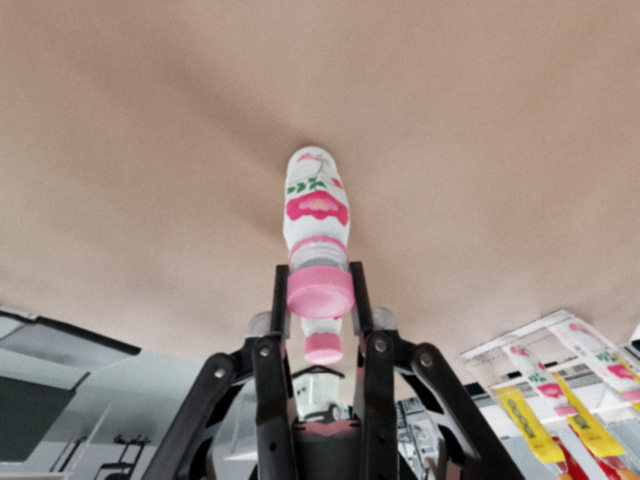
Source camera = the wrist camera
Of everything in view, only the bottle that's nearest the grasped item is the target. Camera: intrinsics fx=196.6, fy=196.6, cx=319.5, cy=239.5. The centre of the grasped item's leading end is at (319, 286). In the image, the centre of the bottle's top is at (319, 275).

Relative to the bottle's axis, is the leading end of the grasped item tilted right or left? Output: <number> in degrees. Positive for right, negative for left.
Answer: +1
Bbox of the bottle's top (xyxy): [292, 255, 347, 292]

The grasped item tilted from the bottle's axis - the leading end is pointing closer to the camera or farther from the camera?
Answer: Closer

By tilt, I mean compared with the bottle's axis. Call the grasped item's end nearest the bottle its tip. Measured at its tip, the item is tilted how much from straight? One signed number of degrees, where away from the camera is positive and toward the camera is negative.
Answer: -6°
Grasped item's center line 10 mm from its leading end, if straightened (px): (321, 300)
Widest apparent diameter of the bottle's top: 55 px
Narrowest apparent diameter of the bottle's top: 37 px

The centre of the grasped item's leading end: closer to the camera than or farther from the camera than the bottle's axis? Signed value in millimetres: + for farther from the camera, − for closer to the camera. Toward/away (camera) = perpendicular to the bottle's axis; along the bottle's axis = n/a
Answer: -0.4
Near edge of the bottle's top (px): (318, 255)
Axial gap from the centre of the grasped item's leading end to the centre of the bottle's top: 8.9 mm
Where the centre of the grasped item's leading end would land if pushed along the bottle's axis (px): (319, 275)
